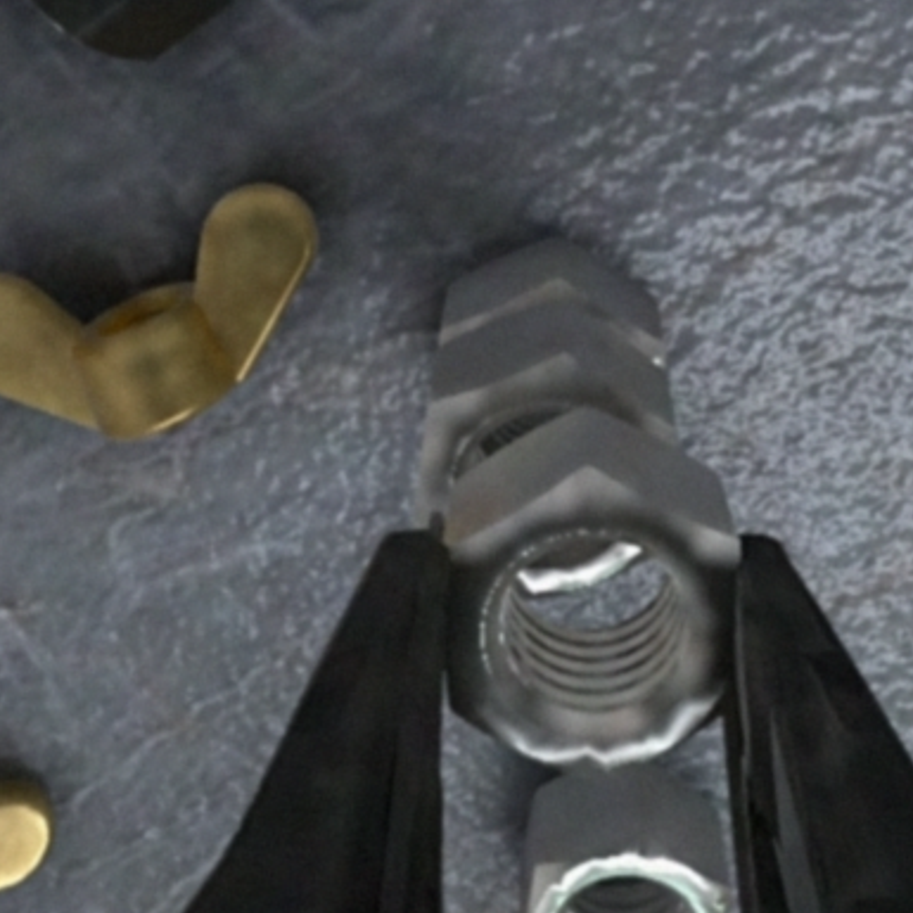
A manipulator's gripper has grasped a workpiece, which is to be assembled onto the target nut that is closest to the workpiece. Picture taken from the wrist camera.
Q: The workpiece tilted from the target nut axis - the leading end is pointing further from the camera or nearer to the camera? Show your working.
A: If it were straight, the workpiece would be seen about 37° from end-on
It's seen about 31° from end-on
Its tail end leans 37 - 31 = 6° nearer to the camera, so its leading end points further from the camera
Answer: further
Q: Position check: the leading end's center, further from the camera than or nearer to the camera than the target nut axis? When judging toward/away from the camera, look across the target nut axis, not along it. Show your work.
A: Leading end at [588, 543], target nut at [543, 489]
Gap along the axis ≈ 5.4 mm
Pushed straight on, it lands at [586, 505]
Its miss has a component of 17.4 px further from the camera
Scale that way ≈ 9.45 px/mm
Offset = 17.4 / 9.45 = 1.8 mm
Answer: further
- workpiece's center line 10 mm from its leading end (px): [591, 613]
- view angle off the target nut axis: 35 degrees
